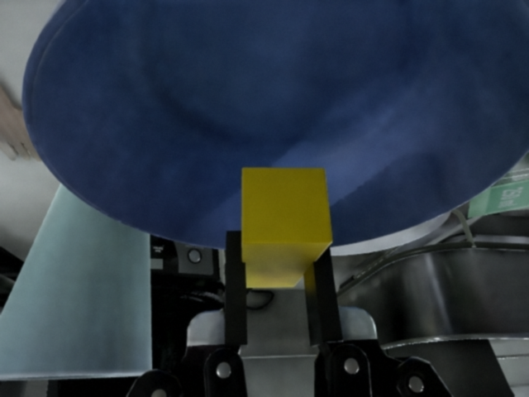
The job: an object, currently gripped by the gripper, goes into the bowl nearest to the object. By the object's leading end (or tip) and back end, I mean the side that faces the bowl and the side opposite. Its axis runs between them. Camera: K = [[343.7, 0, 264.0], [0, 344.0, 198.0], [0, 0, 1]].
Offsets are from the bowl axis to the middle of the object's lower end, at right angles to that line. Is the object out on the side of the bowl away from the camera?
Yes
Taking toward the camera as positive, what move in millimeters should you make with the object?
16 mm
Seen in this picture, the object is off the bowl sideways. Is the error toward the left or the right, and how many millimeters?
Toward the left, 5 mm
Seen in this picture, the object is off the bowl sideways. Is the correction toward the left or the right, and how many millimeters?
Toward the right, 5 mm
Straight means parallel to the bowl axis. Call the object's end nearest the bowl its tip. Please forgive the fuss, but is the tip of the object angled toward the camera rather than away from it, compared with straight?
Yes
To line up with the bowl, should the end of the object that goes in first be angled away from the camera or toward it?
away
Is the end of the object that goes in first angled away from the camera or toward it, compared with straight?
toward
